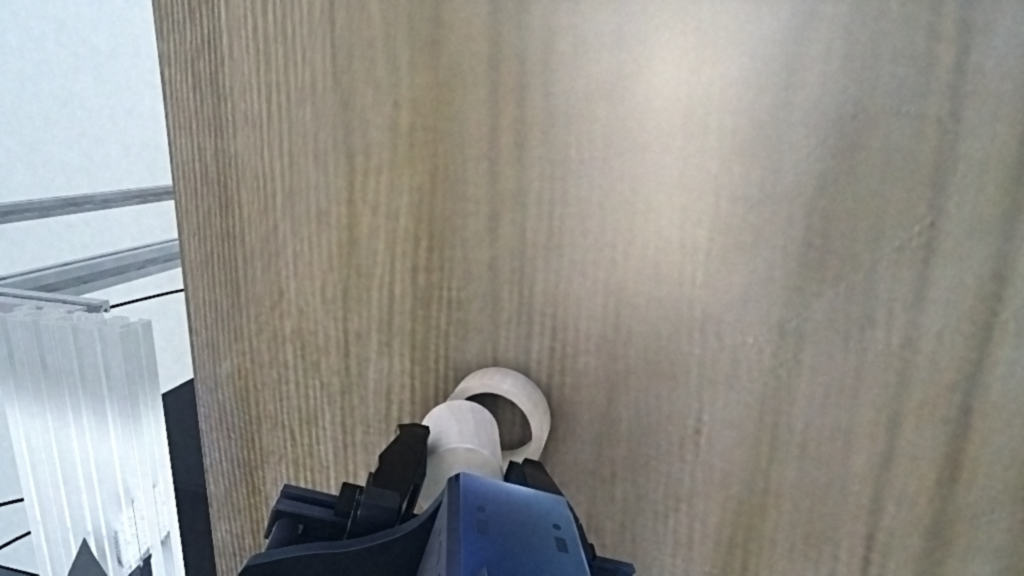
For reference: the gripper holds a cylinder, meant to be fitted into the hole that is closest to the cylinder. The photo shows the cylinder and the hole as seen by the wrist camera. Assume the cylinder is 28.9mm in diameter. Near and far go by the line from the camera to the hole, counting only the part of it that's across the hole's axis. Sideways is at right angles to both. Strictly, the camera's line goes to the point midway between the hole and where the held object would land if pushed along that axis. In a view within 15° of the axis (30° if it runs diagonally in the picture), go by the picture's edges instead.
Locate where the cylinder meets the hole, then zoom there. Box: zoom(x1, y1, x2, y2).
zoom(320, 290, 570, 540)
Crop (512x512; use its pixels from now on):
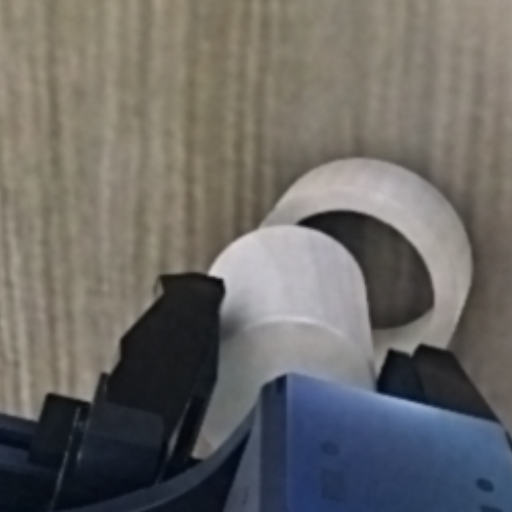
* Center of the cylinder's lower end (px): [285, 297]
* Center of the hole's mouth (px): [349, 291]
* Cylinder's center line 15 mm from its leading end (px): [285, 344]
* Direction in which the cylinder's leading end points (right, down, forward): [-0.09, -0.29, 0.95]
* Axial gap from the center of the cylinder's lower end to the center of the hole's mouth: 10 mm
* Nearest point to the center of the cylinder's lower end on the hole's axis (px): [334, 316]
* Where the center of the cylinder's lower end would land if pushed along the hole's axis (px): [301, 272]
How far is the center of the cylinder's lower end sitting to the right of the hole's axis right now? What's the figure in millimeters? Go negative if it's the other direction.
-9
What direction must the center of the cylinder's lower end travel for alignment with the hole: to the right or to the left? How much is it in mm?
9 mm right
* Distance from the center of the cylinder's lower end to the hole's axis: 10 mm
